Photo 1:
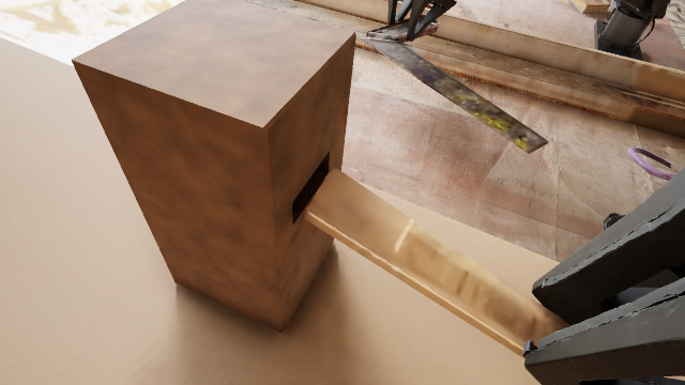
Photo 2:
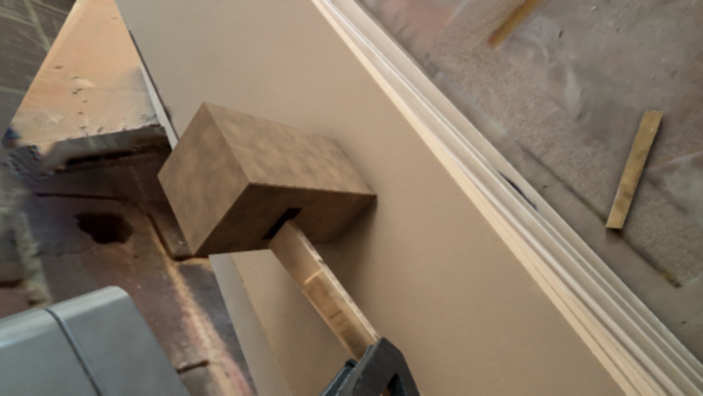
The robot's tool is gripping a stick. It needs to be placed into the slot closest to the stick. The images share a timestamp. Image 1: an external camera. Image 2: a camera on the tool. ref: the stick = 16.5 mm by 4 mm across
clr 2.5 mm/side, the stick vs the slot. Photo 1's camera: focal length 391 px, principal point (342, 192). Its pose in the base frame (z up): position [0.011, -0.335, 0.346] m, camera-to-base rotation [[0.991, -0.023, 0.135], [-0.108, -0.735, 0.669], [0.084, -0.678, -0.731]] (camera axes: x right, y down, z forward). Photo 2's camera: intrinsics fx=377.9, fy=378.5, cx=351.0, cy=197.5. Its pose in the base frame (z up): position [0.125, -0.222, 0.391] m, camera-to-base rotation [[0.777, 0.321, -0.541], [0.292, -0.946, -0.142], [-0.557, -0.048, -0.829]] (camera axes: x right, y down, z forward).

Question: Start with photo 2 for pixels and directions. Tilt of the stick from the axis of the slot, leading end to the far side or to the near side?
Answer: near side

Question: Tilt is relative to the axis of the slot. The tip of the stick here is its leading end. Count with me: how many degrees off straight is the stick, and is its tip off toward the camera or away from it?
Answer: 13.5 degrees, toward the camera.

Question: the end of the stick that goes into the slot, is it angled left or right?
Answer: left

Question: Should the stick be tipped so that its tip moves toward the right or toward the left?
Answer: Its tip should move toward the right.

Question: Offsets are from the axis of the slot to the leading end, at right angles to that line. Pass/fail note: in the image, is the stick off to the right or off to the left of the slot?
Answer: Off to the left

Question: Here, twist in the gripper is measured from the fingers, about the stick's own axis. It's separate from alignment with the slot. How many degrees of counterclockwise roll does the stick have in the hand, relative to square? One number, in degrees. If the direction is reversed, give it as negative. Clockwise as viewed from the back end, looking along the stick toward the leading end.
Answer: 2.6

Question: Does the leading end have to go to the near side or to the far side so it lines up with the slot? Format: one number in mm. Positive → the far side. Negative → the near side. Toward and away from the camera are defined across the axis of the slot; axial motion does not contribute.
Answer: 0
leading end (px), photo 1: (316, 188)
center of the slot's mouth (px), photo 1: (311, 186)
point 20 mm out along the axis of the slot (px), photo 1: (383, 213)
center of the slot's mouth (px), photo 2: (282, 223)
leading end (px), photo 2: (278, 230)
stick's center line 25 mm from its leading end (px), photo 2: (314, 276)
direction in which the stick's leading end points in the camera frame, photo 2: [-0.63, -0.76, 0.15]
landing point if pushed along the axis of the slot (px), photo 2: (276, 226)
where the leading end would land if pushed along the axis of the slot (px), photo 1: (309, 185)
